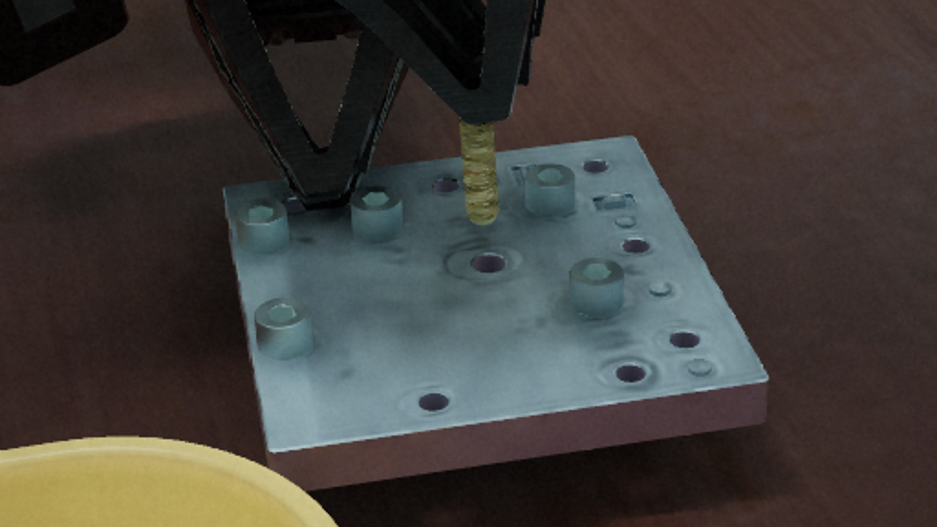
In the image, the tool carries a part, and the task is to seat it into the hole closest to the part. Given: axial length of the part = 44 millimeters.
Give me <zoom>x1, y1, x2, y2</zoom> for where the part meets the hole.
<zoom>380, 130, 580, 330</zoom>
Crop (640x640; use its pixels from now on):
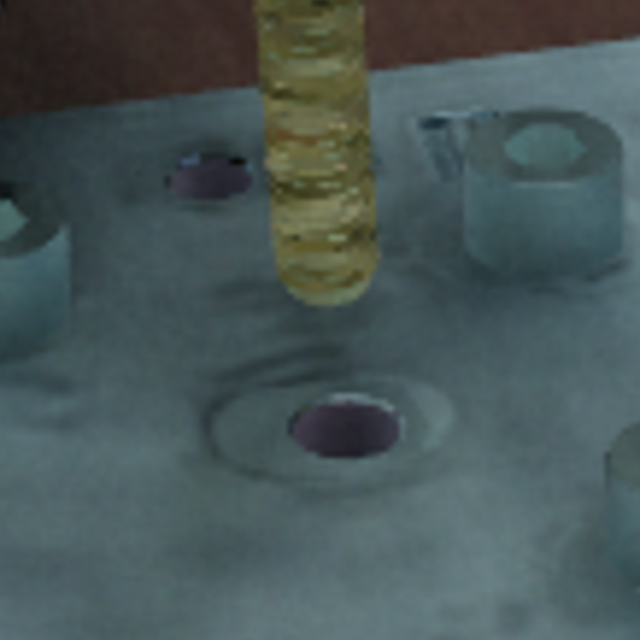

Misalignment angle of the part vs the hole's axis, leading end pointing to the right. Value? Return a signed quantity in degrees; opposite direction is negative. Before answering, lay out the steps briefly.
Leading end at (327, 280)
20 mm back along its center line: (312, 65)
If it were straight, that would be at (320, 49)
The difference has a component of 9.3 px to the left
At about 13.66 px/mm, that's 9.3 / 13.66 = 0.7 mm
Its top leans asin(0.7 / 20) = 2° that way, so its leading end points to the right
Answer: +2

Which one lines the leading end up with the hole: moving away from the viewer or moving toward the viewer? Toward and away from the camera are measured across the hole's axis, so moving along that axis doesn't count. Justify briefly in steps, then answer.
Leading end at (327, 280), hole at (346, 426)
Gap along the axis ≈ 7.7 mm
Pushed straight in, it lands at (329, 366)
Its miss has a component of 60.7 px away from the viewer
Scale that way ≈ 7.24 px/mm
Offset = 60.7 / 7.24 = 8.4 mm
Answer: toward

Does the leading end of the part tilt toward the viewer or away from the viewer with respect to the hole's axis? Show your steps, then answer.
Leading end at (327, 280)
20 mm back along its center line: (312, 65)
If it were straight, that would be at (320, 49)
The difference has a component of 14.3 px toward the viewer
At about 6.81 px/mm, that's 14.3 / 6.81 = 2.1 mm
Its top leans asin(2.1 / 20) = 6° that way, so its leading end points away from the viewer
Answer: away
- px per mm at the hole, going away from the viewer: 7.4
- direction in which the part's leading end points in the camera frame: [0.06, 0.77, 0.63]
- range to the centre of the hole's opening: 45.6 cm
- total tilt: 6°
